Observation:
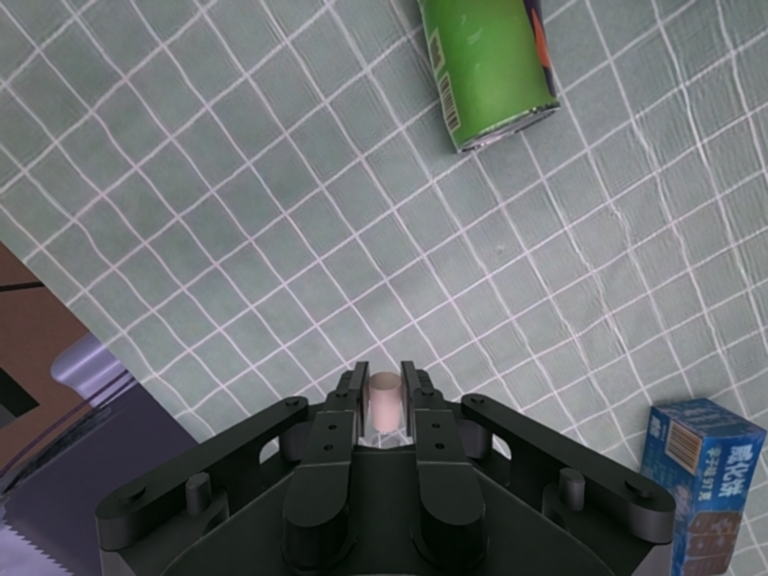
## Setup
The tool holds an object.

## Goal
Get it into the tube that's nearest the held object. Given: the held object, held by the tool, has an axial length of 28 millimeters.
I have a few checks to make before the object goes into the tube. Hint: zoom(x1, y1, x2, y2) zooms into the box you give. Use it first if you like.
zoom(310, 370, 430, 490)
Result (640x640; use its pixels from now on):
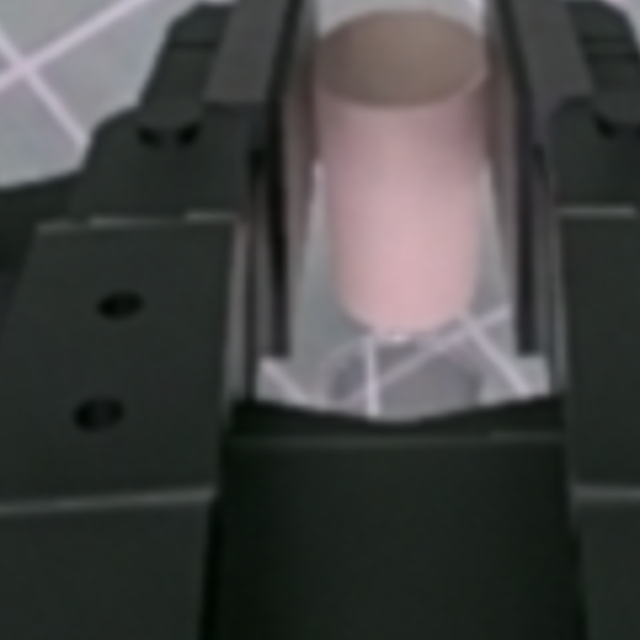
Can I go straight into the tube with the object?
No. Shift the object 0.6 mm left and 4.9 mm towards the camera. Then slide it straight in.
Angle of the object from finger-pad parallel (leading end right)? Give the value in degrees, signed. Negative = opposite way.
0
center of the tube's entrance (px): (402, 397)
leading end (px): (405, 282)
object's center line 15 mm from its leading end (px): (402, 162)
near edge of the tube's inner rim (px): (404, 467)
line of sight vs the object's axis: 50 deg
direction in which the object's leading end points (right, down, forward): [0.02, 0.97, 0.25]
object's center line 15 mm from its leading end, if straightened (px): (402, 163)
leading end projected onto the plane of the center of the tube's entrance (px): (407, 360)
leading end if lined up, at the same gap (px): (400, 317)
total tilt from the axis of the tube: 1 deg
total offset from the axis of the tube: 5.0 mm
